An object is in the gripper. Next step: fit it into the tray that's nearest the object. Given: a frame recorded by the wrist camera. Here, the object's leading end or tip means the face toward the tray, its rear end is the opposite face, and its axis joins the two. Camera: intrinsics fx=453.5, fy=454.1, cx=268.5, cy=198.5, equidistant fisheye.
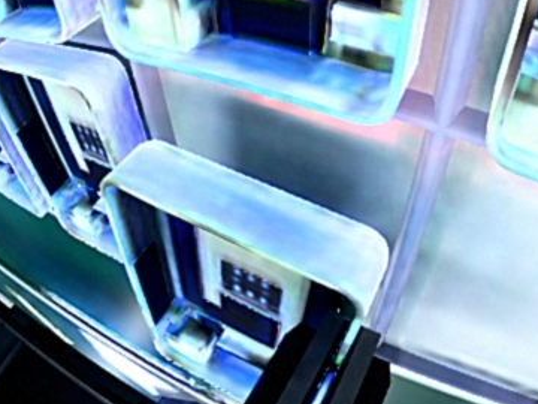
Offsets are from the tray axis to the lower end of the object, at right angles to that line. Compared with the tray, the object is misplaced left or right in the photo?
Right
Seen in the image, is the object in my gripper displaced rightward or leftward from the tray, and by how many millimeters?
Rightward, 4.8 mm
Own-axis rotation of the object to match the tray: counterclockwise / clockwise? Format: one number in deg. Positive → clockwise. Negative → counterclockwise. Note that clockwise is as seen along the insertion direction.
-5
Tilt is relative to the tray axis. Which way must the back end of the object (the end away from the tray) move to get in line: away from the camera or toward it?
Away from the camera
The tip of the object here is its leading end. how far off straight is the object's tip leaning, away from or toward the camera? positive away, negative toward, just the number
+4°
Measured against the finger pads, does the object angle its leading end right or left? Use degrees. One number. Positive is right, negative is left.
0
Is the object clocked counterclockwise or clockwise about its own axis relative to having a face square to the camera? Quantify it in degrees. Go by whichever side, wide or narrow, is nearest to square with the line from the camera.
14° counterclockwise
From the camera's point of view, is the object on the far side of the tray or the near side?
The far side
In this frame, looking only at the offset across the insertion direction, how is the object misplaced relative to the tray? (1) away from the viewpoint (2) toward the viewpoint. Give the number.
1
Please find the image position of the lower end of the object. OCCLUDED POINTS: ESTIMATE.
(253, 294)
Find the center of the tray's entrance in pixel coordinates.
(273, 234)
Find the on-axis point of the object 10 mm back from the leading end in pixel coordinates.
(237, 318)
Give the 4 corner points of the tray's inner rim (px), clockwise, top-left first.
(133, 53), (433, 130), (366, 351), (201, 279)
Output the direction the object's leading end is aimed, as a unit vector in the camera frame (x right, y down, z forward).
[0.46, -0.64, 0.61]
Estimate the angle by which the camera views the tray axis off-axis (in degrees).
59
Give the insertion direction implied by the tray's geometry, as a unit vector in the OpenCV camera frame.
[0.47, -0.68, 0.56]
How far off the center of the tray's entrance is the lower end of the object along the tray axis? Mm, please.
19.5 mm
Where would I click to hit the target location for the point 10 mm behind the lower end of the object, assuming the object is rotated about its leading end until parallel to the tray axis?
(237, 319)
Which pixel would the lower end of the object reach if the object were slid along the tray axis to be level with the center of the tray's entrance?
(281, 249)
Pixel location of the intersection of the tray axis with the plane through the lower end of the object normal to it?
(244, 280)
